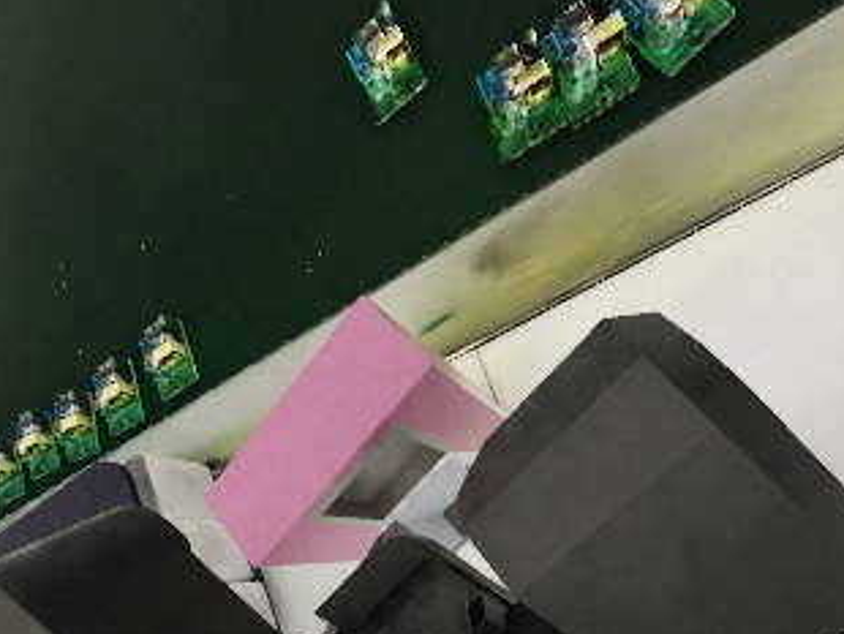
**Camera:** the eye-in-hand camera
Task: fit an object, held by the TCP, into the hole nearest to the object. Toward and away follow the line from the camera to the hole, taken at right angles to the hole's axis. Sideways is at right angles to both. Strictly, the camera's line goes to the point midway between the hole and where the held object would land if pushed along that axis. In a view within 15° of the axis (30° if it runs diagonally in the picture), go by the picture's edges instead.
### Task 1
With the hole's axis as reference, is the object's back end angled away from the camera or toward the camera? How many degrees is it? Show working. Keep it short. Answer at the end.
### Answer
If it were straight, the object would be seen about 72° from end-on
It's seen about 76° from end-on
Its back end leans 76 - 72 = 4° away from the camera, so its leading end points toward the camera
Answer: Away, 4°

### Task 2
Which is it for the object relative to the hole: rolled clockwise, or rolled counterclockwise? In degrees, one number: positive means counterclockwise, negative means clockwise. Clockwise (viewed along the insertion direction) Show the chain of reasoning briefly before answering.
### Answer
Across its leading end, its midline runs from (412, 516) to (478, 448)
Matched to the hole, that would run from (409, 517) to (480, 448)
So it's rolled about 7° counterclockwise
Answer: +7

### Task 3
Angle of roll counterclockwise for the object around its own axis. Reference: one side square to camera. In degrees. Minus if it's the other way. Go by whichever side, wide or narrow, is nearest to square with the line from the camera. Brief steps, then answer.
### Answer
Across its leading end, its midline runs from (412, 516) to (478, 448)
Square to the camera, that would run from (406, 516) to (482, 450)
So it's rolled about 19° counterclockwise
Answer: +19

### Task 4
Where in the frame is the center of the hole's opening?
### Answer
(388, 482)

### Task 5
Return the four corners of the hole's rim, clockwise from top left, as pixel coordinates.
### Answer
(394, 432), (447, 453), (383, 520), (320, 515)

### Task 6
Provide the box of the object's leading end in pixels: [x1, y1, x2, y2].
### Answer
[380, 448, 500, 523]

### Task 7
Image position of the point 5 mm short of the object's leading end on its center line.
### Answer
(453, 494)

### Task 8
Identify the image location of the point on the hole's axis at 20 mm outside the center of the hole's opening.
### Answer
(423, 522)

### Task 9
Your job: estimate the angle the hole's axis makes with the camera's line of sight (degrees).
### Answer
69°

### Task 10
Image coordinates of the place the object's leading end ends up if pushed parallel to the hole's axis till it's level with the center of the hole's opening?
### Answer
(417, 454)

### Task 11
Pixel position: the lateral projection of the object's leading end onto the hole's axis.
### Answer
(414, 511)
